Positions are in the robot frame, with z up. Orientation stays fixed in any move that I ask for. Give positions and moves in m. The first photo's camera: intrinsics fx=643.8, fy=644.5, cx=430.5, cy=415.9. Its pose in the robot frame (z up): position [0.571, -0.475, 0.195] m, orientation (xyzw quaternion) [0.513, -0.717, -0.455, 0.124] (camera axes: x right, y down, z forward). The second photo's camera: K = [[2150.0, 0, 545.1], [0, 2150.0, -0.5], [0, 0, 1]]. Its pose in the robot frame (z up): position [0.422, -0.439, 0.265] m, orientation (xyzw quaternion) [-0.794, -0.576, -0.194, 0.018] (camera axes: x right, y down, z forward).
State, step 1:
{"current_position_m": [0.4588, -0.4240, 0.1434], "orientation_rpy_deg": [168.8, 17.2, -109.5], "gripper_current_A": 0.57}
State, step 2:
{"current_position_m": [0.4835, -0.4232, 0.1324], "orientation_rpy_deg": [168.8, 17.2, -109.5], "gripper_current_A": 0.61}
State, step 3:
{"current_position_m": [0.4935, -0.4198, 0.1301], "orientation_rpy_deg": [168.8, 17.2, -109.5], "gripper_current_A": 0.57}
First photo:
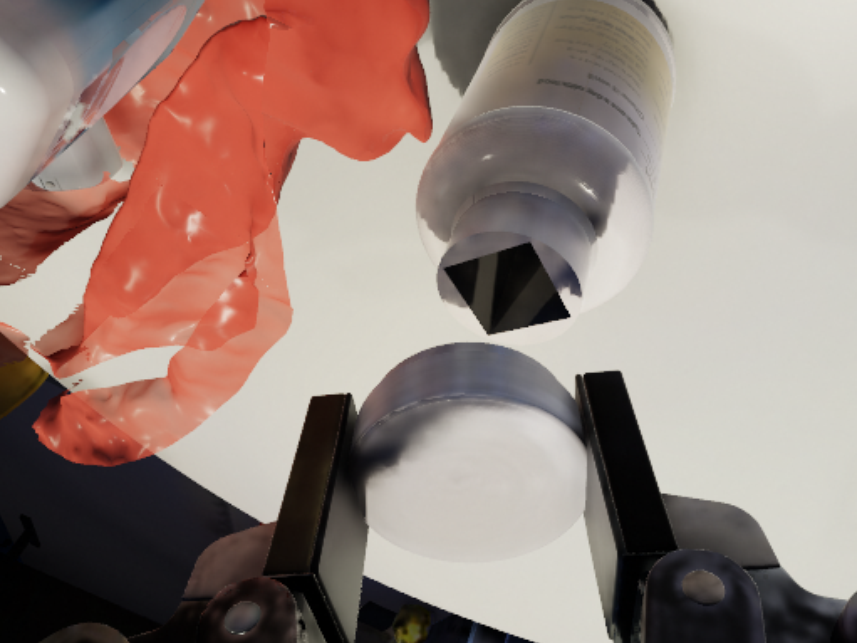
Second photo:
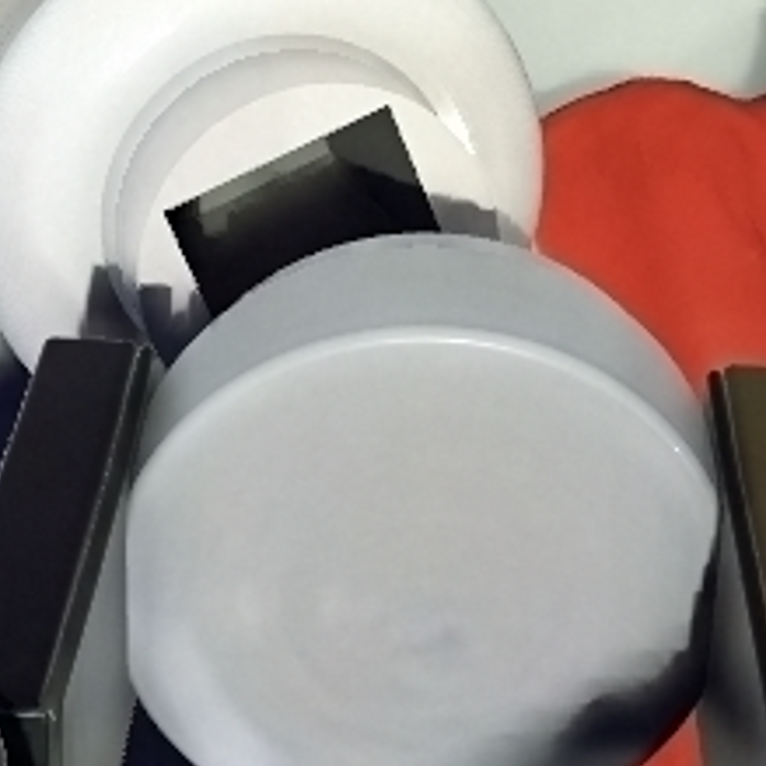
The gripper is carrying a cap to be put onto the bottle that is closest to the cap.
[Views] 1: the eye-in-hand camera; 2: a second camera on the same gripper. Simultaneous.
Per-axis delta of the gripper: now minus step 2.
[0.0100, 0.0034, -0.0023]
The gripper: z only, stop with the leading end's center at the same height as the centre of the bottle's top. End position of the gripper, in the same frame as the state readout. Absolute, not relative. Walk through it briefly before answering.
Now at [0.4935, -0.4198, 0.1301]
Move by [0.0000, 0.0000, -0.0376]
x: 0.4935 + 0.0000 = 0.4935
y: -0.4198 + 0.0000 = -0.4198
z: 0.1301 - 0.0376 = 0.0925
Answer: [0.4935, -0.4198, 0.0925]
